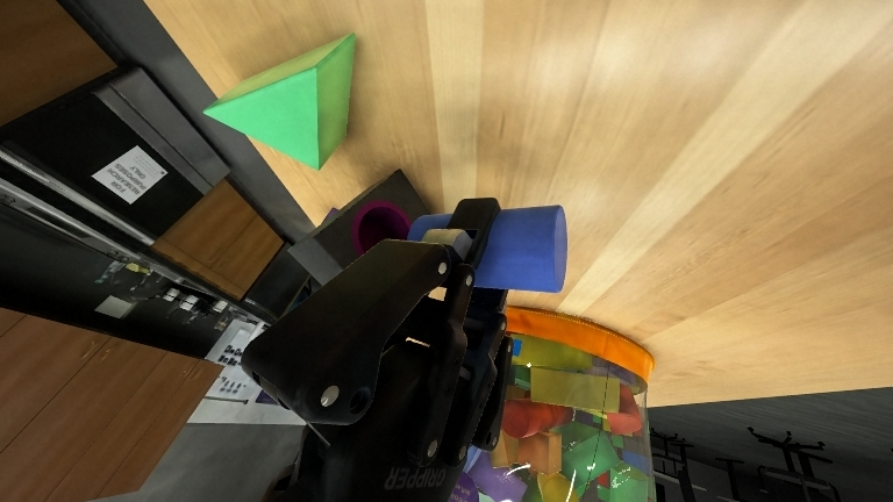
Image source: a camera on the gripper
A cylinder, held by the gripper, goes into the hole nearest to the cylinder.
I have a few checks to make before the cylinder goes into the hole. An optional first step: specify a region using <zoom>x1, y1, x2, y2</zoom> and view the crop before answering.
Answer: <zoom>260, 40, 610, 390</zoom>
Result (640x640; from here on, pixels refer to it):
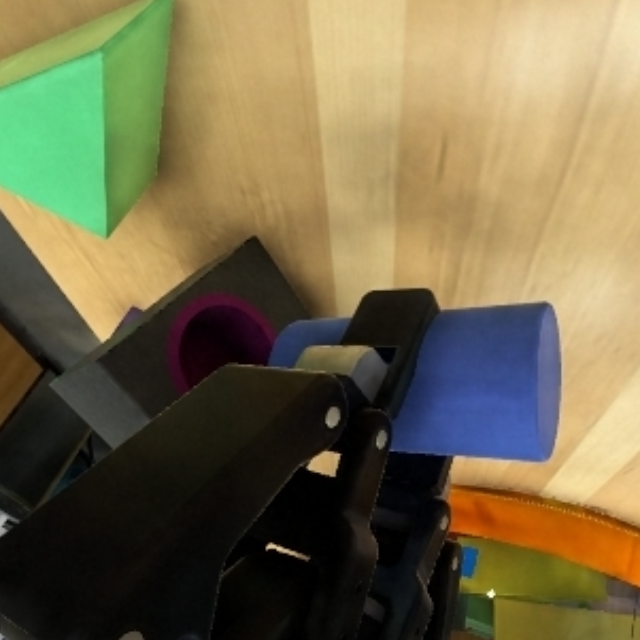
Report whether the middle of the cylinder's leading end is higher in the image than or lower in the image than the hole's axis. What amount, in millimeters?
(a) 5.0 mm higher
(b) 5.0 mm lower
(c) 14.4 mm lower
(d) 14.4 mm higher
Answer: c
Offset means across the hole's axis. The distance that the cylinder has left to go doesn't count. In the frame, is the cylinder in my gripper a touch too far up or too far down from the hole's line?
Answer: down
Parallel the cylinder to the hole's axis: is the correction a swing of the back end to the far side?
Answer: no
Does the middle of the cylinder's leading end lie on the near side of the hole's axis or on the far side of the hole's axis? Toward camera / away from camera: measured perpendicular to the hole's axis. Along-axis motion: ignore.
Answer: near side
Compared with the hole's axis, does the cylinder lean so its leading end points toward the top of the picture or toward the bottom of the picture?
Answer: up
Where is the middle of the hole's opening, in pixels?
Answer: [231, 360]
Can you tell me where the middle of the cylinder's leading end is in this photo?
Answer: [303, 382]
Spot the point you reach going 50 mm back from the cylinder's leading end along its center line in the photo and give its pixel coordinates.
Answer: [453, 384]
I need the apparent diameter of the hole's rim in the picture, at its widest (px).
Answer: 114 px
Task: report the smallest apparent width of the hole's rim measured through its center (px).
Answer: 93 px
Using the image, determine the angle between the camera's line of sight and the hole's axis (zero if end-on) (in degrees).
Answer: 35°
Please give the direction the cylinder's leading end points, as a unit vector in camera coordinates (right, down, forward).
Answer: [-0.85, -0.02, 0.52]
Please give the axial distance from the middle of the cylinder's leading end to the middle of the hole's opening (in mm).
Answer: 39.8 mm
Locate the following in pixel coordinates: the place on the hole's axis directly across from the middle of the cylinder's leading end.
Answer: [299, 337]
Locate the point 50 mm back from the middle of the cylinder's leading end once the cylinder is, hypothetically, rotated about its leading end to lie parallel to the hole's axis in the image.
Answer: [432, 351]
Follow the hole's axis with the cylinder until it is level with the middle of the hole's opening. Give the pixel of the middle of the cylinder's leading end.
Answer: [233, 398]
